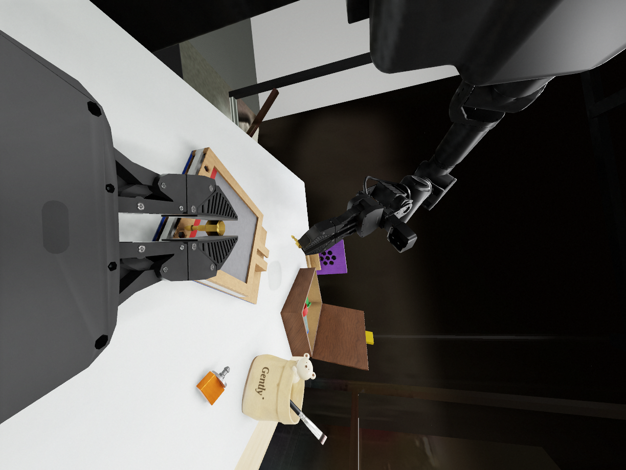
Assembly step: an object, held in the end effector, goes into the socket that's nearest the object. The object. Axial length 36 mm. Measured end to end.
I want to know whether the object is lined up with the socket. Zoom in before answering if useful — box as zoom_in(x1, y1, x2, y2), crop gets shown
zoom_in(160, 180, 260, 280)
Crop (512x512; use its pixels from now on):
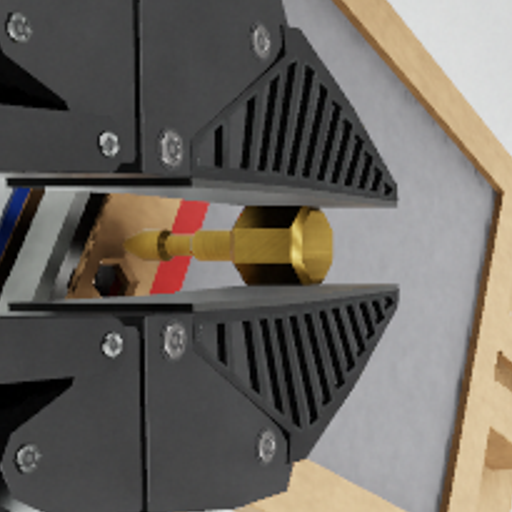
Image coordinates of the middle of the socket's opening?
(116,282)
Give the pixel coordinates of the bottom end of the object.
(126,245)
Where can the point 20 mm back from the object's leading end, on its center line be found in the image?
(231,245)
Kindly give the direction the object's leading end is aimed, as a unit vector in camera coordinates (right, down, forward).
[-1.00, 0.00, 0.03]
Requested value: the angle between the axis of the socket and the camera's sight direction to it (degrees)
45.3
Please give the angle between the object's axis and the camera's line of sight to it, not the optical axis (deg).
56.2
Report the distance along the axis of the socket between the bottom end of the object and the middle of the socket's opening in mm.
1 mm
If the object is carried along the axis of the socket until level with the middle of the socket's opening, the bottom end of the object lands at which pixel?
(122,245)
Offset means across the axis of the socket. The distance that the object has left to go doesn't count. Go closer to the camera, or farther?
Closer.
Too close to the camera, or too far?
Too far.
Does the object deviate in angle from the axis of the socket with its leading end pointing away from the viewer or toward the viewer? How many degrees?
10.1° toward
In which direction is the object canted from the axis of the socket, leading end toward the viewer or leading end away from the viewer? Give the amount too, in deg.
10.1° toward
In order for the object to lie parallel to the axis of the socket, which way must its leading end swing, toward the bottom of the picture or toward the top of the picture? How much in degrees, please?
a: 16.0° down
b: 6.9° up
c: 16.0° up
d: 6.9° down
d
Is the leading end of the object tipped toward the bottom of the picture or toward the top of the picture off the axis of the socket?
Up
